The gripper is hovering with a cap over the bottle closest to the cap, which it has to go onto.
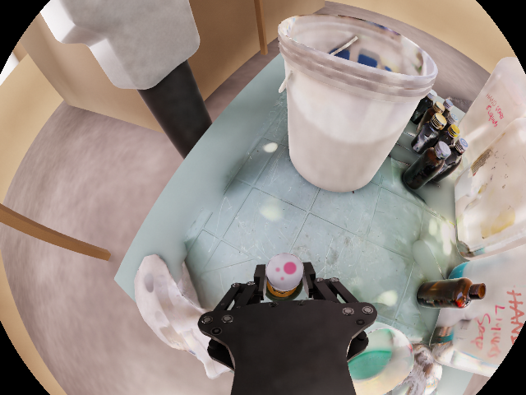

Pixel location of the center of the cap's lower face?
(284, 273)
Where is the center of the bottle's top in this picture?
(282, 282)
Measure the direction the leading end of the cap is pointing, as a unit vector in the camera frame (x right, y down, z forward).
[0.07, 0.47, 0.88]
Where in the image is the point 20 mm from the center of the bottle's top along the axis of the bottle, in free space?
(282, 282)
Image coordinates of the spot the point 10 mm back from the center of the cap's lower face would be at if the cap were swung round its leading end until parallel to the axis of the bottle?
(284, 273)
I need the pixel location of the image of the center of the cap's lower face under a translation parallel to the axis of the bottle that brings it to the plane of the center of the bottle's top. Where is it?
(283, 275)
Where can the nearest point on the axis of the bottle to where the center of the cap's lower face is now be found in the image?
(282, 282)
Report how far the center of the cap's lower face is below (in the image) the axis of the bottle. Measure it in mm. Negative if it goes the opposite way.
-7.5
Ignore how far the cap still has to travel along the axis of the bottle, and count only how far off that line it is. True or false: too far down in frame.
False
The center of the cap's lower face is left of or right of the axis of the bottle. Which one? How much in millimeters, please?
1.8 mm right
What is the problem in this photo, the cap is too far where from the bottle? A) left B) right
B
